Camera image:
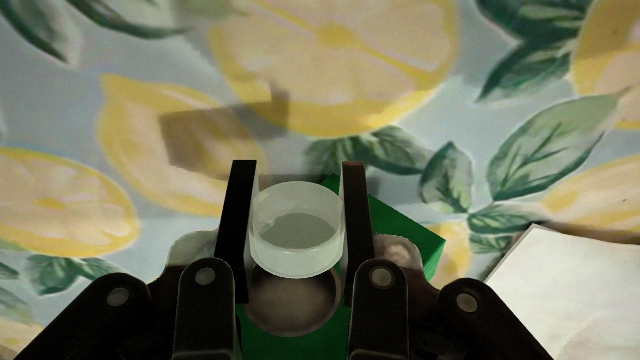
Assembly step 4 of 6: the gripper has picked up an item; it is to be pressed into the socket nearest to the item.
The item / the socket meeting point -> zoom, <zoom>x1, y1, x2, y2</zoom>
<zoom>150, 120, 390, 360</zoom>
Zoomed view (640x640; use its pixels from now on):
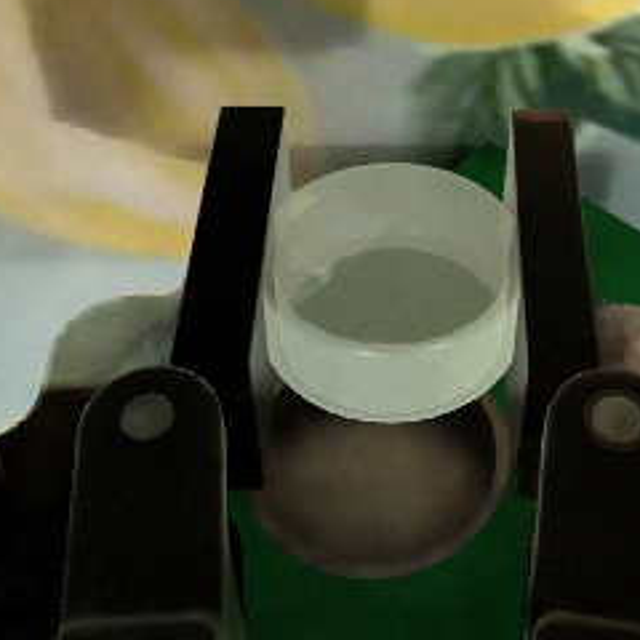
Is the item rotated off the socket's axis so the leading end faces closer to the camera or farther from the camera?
Closer
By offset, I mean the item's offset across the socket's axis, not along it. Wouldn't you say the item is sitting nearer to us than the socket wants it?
Yes
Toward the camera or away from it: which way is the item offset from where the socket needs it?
Toward
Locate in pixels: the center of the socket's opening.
(374, 450)
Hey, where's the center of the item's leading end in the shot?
(392, 325)
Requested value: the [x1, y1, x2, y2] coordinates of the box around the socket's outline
[251, 348, 496, 565]
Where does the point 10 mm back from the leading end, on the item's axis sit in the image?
(391, 258)
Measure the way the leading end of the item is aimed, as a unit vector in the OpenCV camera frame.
[-0.02, 0.77, 0.64]
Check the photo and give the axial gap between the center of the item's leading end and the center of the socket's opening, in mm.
30.0
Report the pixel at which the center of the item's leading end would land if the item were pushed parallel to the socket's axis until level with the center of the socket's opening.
(395, 468)
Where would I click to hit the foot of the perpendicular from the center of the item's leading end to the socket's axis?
(368, 306)
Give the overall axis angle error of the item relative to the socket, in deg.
7
